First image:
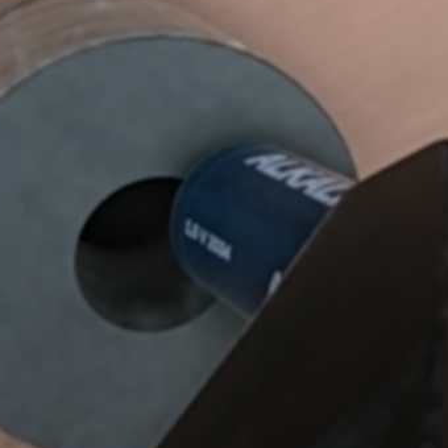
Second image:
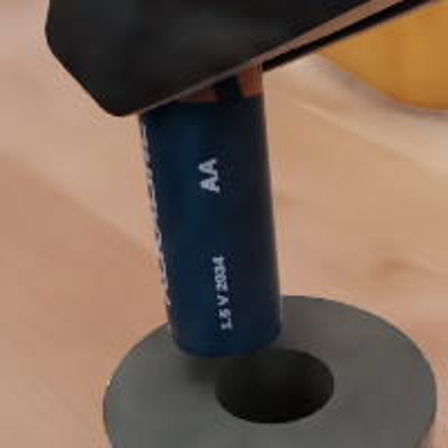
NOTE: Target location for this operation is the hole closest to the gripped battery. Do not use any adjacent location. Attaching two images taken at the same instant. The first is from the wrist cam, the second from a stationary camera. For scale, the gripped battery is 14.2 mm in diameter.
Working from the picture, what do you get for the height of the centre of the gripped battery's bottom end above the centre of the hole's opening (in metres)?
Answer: 0.0035
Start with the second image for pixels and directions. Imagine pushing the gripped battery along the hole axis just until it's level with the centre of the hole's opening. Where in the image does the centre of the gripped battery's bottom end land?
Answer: [230, 357]
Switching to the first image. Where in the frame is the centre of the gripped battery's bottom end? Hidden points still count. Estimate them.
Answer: [240, 214]
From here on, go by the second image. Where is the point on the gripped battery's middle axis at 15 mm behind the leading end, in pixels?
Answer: [215, 222]
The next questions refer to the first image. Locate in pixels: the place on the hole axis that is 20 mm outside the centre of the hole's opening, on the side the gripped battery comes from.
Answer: [196, 327]
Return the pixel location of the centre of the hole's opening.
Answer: [157, 254]
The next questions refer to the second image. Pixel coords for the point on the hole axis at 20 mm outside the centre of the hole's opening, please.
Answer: [267, 247]
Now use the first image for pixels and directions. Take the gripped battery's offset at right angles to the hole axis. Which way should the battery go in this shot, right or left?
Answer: It should go left.
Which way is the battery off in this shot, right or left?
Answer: It's off to the right.
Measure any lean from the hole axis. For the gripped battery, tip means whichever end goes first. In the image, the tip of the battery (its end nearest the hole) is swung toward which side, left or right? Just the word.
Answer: left
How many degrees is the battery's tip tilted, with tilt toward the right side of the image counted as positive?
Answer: -12°
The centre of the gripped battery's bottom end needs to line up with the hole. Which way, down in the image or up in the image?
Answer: down
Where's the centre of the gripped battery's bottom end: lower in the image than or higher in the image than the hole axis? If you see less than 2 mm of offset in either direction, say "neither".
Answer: higher
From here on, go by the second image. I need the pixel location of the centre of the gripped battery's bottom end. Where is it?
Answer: [228, 335]
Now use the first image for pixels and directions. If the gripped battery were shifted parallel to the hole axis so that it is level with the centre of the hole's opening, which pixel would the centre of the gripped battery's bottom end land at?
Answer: [232, 205]
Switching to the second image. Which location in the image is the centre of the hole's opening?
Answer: [275, 384]
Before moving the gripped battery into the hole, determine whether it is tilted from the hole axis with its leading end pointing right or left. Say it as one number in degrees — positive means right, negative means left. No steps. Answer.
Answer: +1
